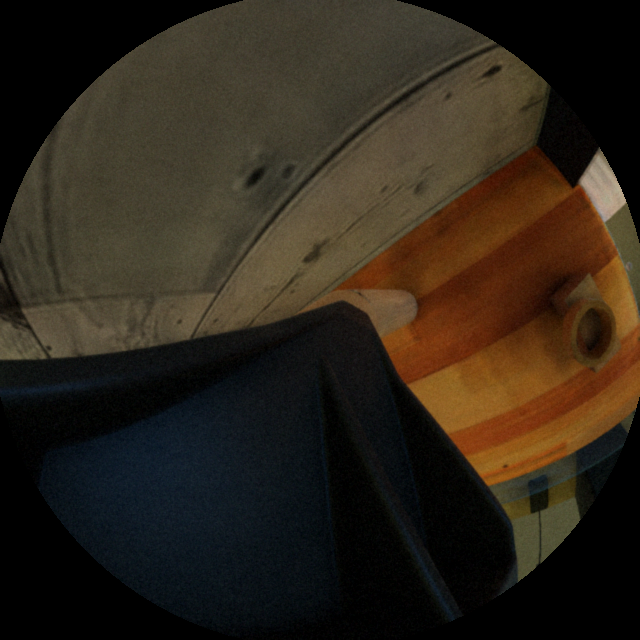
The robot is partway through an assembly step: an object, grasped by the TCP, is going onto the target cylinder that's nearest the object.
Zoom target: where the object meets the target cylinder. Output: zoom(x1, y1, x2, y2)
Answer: zoom(290, 260, 400, 370)
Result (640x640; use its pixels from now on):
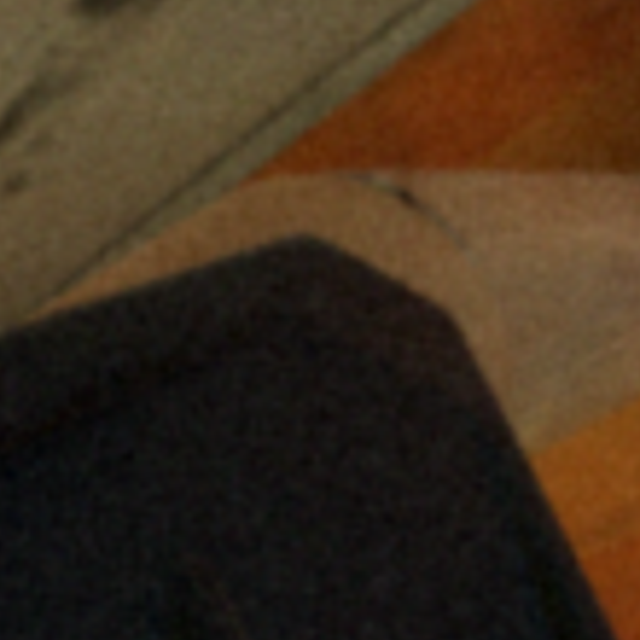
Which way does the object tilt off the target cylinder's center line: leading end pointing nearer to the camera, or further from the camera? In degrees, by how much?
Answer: further, 7 deg
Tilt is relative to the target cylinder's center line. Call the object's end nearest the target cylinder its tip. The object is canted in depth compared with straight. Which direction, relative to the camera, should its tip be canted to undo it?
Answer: Toward the camera
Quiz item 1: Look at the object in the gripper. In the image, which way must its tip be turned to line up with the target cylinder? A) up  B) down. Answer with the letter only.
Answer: B
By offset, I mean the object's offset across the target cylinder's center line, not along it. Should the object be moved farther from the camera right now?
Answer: Yes
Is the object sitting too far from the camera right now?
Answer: No
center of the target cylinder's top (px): (331, 354)
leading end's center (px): (321, 362)
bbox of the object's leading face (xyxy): [148, 174, 510, 533]
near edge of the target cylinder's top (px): (496, 314)
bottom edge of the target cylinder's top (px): (373, 532)
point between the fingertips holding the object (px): (189, 438)
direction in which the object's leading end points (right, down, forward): [0.42, -0.34, 0.84]
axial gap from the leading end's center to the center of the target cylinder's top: 7.5 mm
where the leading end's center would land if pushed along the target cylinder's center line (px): (368, 351)
